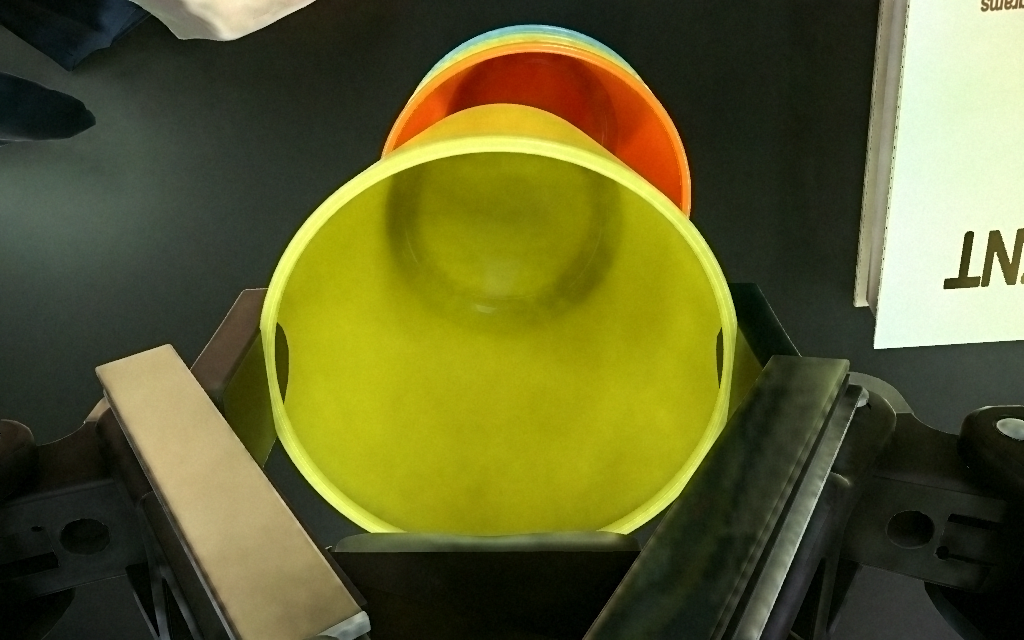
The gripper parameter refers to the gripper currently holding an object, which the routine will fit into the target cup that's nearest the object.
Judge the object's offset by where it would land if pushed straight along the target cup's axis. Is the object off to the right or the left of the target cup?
It's off to the left.
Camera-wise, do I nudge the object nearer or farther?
nearer
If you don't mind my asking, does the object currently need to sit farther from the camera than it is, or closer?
closer
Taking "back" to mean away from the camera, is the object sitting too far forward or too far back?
too far back
